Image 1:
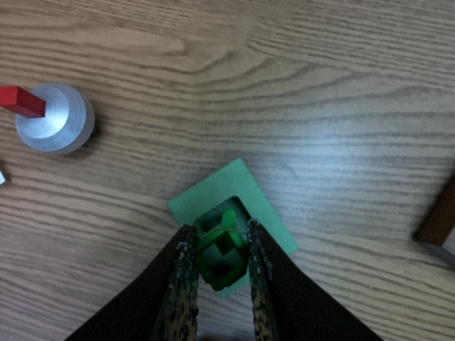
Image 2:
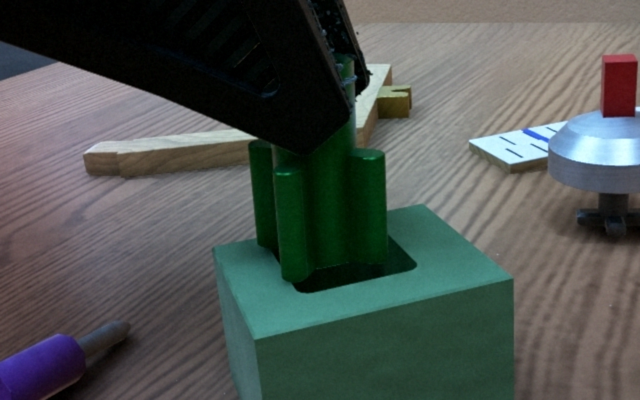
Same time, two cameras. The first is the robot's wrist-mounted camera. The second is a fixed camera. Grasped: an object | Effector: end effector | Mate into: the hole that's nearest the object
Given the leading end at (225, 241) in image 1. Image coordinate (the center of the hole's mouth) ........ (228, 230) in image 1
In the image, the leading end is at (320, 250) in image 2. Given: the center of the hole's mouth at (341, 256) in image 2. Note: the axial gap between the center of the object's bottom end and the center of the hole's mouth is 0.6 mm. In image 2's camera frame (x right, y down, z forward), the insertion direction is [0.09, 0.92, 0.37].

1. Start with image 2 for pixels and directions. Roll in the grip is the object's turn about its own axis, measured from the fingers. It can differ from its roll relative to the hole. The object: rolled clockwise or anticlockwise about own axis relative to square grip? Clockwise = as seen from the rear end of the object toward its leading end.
Anticlockwise
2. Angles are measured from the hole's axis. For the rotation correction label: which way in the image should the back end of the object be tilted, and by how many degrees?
Left, 2°
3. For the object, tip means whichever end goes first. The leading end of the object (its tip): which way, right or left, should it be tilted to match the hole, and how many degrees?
Right, 2°
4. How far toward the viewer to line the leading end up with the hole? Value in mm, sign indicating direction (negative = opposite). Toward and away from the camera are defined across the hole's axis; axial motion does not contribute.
+2.9
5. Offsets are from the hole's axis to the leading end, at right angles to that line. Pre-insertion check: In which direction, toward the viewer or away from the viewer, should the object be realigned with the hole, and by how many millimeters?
Toward the viewer, 2.9 mm
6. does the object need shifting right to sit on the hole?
yes
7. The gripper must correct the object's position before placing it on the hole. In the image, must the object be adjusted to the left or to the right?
To the right
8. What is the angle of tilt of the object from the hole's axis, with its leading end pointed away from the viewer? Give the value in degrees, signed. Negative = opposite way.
+1
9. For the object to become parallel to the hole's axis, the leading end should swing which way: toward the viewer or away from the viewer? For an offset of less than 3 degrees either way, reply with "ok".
ok
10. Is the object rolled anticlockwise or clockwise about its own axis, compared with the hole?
Anticlockwise
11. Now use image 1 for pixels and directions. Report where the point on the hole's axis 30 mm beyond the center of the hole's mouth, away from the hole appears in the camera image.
(226, 239)
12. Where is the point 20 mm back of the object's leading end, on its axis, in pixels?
(224, 246)
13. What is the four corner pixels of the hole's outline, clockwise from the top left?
(190, 222), (236, 193), (266, 239), (219, 270)
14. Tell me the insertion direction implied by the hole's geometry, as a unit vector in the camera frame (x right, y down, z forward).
[0.02, 0.14, 0.99]
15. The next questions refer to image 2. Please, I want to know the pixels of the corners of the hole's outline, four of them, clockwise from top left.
(267, 245), (376, 222), (422, 268), (299, 296)
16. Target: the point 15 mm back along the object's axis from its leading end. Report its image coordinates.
(317, 192)
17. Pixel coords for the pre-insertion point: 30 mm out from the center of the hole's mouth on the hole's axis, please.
(330, 135)
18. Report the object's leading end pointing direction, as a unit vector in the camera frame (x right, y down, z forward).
[0.06, 0.92, 0.38]
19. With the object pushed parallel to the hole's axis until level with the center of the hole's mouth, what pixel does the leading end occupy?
(321, 253)
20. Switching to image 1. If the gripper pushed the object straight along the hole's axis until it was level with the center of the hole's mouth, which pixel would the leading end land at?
(225, 241)
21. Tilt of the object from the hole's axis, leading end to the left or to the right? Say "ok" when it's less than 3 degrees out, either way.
ok
